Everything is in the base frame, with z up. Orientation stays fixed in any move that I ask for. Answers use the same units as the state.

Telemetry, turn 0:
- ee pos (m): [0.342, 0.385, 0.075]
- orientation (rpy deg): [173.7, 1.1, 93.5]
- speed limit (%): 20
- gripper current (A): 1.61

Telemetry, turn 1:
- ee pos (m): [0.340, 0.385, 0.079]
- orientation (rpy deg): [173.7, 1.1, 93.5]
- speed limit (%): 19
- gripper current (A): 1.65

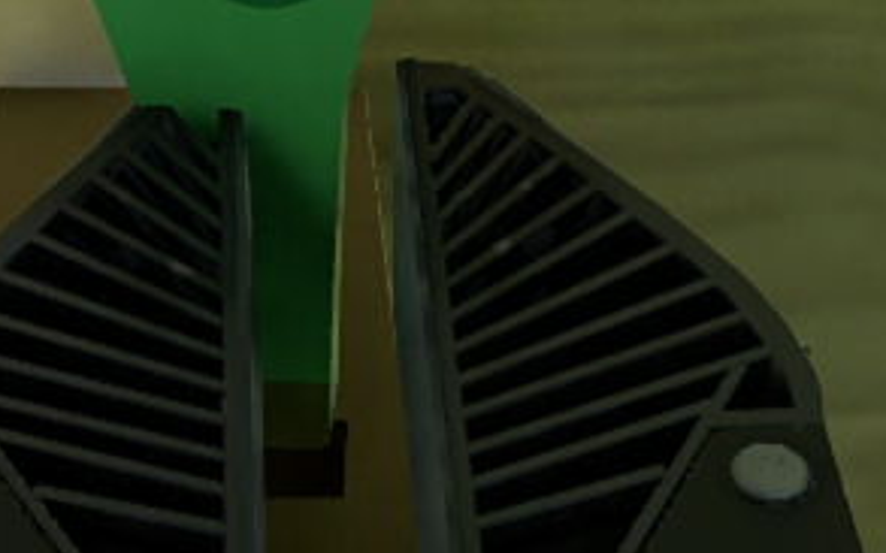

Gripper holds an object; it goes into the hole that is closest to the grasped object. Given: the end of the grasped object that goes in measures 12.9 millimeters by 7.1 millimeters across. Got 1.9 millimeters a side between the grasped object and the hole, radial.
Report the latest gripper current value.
1.65 A

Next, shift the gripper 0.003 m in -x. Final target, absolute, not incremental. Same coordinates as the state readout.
[0.337, 0.385, 0.079]
